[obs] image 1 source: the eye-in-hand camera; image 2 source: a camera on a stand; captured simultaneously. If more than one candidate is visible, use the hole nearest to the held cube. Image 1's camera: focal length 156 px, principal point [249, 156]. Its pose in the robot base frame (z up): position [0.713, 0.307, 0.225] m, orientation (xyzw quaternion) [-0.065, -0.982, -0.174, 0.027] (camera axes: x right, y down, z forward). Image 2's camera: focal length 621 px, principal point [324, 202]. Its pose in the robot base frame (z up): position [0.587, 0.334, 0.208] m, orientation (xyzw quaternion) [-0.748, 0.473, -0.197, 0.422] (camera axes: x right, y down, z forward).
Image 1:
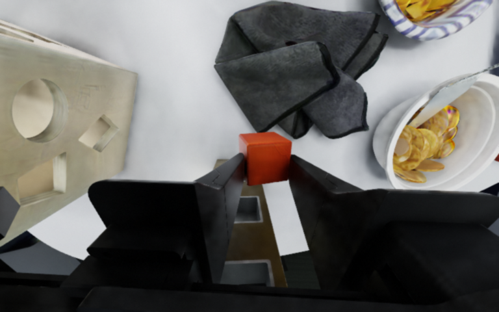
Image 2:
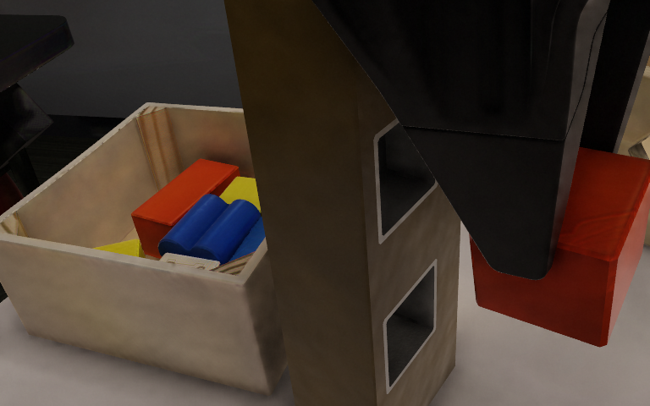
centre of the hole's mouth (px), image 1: [239, 208]
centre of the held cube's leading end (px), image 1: [262, 174]
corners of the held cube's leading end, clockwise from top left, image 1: [239, 168], [273, 164], [288, 181], [247, 186]
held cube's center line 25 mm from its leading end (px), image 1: [263, 142]
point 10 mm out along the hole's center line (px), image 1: [239, 198]
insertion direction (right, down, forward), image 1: [0.00, 0.94, 0.34]
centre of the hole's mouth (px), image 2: [409, 164]
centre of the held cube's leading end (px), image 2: [496, 220]
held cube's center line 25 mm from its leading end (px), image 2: [611, 250]
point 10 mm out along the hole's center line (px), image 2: [442, 172]
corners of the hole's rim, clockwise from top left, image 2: [377, 139], [436, 92], [435, 183], [382, 237]
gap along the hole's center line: 32.3 mm
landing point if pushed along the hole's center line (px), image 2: [376, 186]
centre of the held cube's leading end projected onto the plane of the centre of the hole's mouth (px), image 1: [260, 209]

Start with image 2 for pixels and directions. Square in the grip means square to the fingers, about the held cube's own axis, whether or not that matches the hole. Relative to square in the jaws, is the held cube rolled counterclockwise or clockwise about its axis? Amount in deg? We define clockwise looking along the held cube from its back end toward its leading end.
counterclockwise, 17 degrees

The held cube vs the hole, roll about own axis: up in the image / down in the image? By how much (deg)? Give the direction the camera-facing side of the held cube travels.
down, 12 degrees

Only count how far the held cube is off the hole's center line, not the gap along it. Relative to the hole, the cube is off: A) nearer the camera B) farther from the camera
A

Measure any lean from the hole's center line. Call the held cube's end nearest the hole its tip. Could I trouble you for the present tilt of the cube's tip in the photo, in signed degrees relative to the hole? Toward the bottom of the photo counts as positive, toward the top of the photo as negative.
+2°
